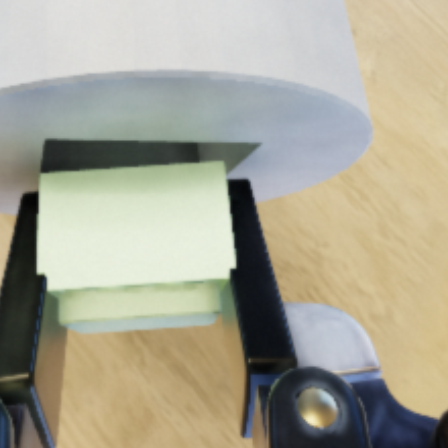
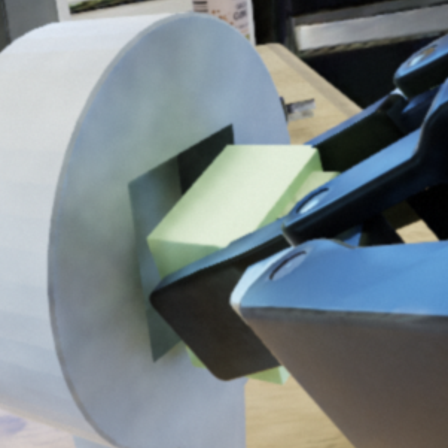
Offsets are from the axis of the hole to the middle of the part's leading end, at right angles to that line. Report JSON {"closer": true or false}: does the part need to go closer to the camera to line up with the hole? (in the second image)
{"closer": true}
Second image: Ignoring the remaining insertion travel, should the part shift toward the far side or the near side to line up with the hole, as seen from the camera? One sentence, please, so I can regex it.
It should shift toward the near side.
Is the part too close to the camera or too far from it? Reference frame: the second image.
Too far
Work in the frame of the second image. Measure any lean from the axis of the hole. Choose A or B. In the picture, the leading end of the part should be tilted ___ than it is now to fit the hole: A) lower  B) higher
B
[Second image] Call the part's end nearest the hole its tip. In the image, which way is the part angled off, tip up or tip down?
Tip down
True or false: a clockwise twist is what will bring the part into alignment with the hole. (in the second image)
True
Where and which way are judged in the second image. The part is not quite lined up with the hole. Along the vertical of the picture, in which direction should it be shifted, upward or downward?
Upward
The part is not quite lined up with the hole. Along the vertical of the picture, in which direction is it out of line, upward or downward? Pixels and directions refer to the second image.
Downward
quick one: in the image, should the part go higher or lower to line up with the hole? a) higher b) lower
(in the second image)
a
